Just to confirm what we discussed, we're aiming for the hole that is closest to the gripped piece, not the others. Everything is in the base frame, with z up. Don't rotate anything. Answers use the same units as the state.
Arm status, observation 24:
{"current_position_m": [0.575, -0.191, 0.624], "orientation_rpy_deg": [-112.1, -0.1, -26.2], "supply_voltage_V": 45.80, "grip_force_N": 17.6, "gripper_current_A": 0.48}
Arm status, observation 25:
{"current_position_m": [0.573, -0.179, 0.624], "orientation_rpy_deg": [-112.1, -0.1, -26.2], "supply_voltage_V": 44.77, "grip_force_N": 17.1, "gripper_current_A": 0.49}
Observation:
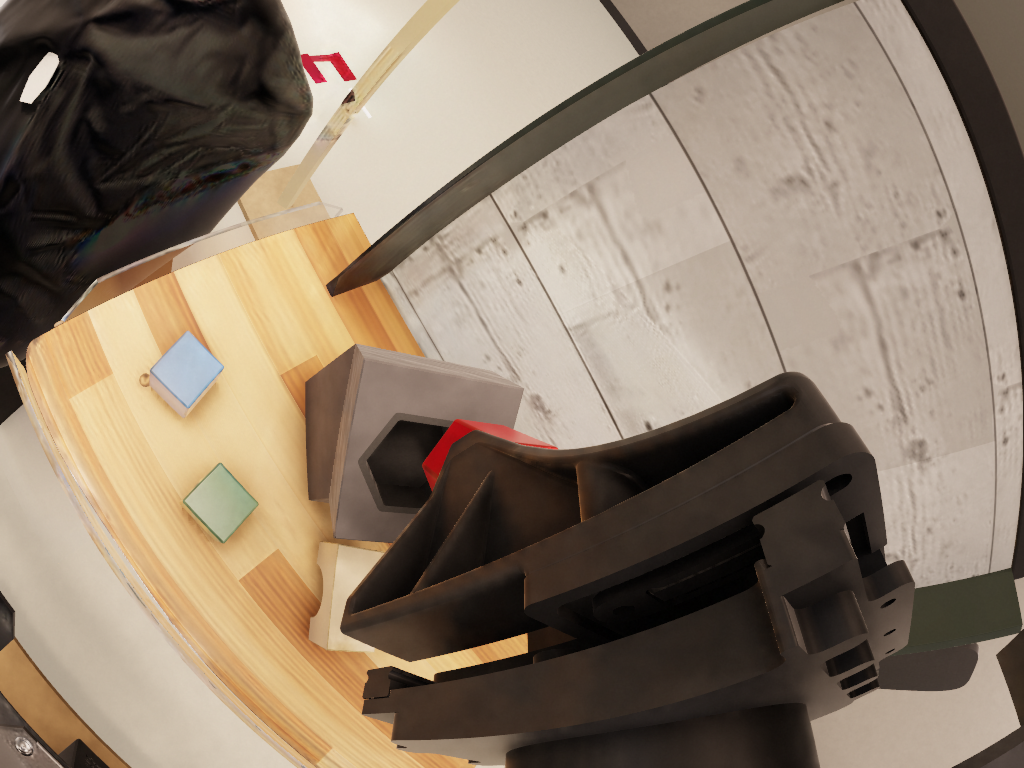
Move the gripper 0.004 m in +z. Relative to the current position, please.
[0.000, 0.000, 0.004]
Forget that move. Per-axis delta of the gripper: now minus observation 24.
[-0.002, 0.012, 0.000]
